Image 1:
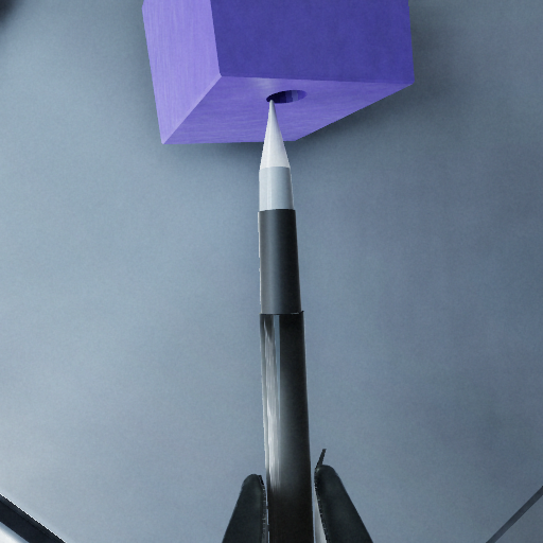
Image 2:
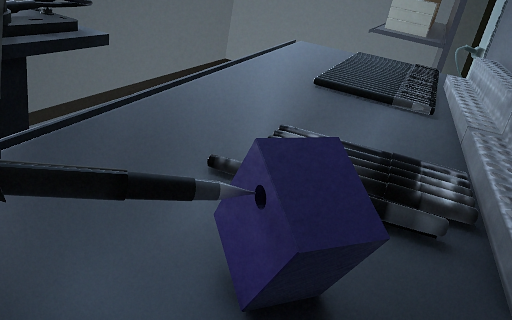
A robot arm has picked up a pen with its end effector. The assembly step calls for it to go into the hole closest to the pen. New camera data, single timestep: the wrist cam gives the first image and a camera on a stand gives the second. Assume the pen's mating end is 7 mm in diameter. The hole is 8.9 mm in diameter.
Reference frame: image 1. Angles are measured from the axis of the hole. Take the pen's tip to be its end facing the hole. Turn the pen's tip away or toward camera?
toward
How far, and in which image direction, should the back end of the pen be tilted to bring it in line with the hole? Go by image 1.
4° to the right
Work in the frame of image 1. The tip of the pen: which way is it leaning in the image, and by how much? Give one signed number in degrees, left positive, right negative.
-4°
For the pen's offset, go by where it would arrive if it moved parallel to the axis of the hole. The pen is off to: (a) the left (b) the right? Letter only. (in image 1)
a
